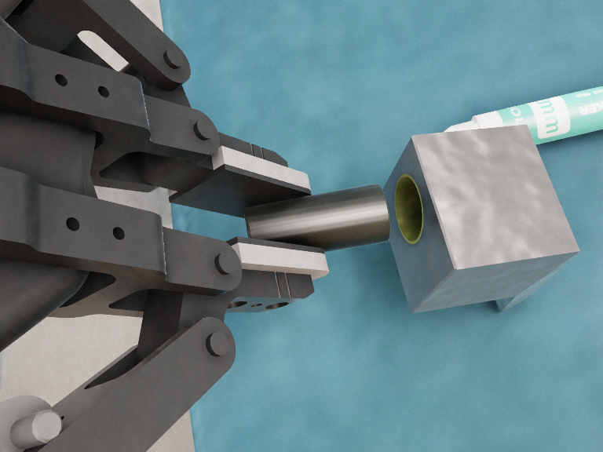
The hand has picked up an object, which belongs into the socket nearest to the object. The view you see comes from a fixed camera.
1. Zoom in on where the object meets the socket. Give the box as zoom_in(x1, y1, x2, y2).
zoom_in(160, 90, 460, 390)
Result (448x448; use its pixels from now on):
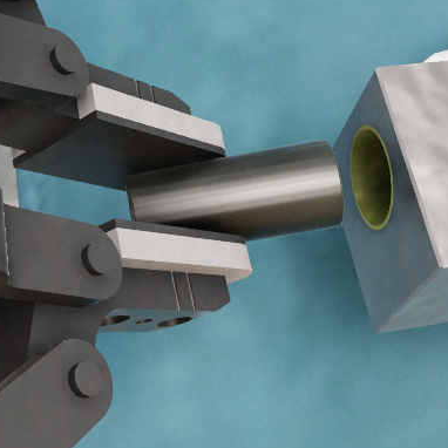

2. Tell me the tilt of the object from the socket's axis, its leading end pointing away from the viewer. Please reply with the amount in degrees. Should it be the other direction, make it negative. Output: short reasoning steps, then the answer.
Leading end at (331,183)
30 mm back along its center line: (179,209)
If it were straight, that would be at (181,201)
The difference has a component of 3.3 px away from the viewer
At about 0.96 px/mm, that's 3.3 / 0.96 = 3.4 mm
Its back end leans asin(3.4 / 30) = 7° that way, so its leading end points toward the viewer
=> -7

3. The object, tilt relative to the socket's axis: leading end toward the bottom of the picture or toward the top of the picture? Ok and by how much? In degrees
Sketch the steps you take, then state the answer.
Leading end at (331,183)
30 mm back along its center line: (179,209)
If it were straight, that would be at (181,201)
The difference has a component of 7.3 px toward the bottom of the picture
At about 5.27 px/mm, that's 7.3 / 5.27 = 1.4 mm
Its back end leans asin(1.4 / 30) = 3° that way, so its leading end points toward the top of the picture
=> 3 degrees up

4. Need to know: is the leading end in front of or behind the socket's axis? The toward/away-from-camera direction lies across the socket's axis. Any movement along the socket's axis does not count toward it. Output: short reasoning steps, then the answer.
Leading end at (331,183), socket at (370,177)
Gap along the axis ≈ 7.8 mm
Pushed straight in, it lands at (368,178)
Its miss has a component of 1.8 px away from the viewer
Scale that way ≈ 1.98 px/mm
Offset = 1.8 / 1.98 = 0.9 mm
=> behind
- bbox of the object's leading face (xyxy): [319, 139, 344, 226]
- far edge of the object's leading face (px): (321,184)
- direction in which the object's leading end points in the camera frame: [0.98, -0.17, 0.10]
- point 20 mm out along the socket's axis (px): (273,189)
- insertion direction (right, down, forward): [0.97, -0.12, 0.22]
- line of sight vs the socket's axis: 67 degrees
